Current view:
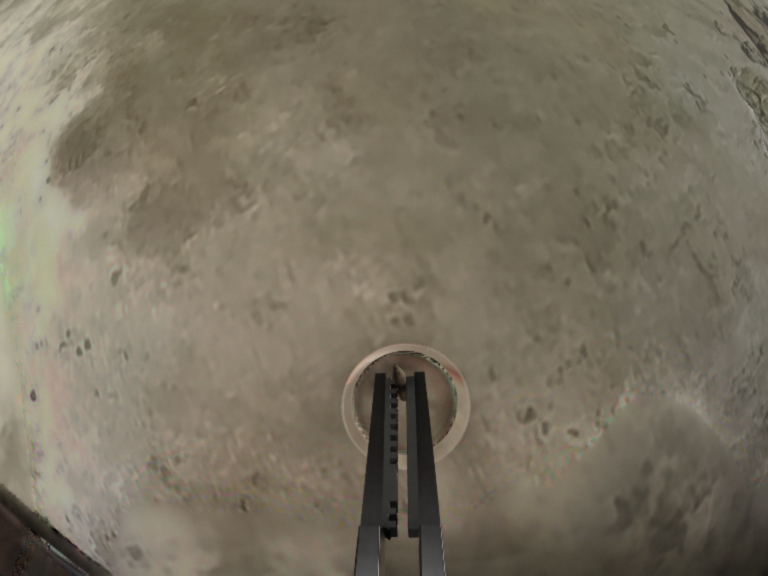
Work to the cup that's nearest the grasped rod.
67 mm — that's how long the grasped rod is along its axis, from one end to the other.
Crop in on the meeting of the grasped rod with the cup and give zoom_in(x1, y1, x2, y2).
zoom_in(230, 250, 510, 530)
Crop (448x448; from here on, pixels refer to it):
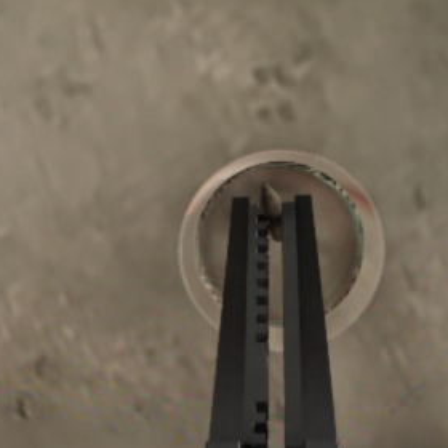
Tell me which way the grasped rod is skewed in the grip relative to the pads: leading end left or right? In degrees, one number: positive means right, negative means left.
1
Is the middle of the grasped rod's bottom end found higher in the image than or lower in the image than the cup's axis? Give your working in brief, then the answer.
Leading end at (279, 234), cup at (281, 251)
Gap along the axis ≈ 1.4 mm
Pushed straight in, it lands at (279, 234)
Its miss has a component of 17.1 px up in the image
Scale that way ≈ 3.49 px/mm
Offset = 17.1 / 3.49 = 4.9 mm
So: Higher
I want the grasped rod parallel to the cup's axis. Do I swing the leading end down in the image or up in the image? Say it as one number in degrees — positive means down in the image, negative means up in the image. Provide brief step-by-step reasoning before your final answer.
Leading end at (279, 234)
50 mm back along its center line: (269, 201)
If it were straight, that would be at (284, 246)
The difference has a component of 44.5 px up in the image
At about 4.92 px/mm, that's 44.5 / 4.92 = 9.0 mm
Its back end leans asin(9.0 / 50) = 10° that way, so its leading end points down in the image
So: -10
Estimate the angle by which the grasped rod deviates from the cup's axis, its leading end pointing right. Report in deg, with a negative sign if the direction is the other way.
3
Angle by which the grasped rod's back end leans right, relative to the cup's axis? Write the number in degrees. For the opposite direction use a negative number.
-3
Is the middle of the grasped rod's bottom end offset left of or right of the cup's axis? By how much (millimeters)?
Left, 0.8 mm
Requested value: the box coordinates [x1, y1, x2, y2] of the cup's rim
[182, 153, 380, 348]
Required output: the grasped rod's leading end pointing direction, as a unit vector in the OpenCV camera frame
[0.09, 0.41, 0.91]
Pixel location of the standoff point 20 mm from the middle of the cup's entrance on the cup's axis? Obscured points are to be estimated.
(283, 257)
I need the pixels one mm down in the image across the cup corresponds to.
3.5
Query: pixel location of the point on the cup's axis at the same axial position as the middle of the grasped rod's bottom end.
(282, 252)
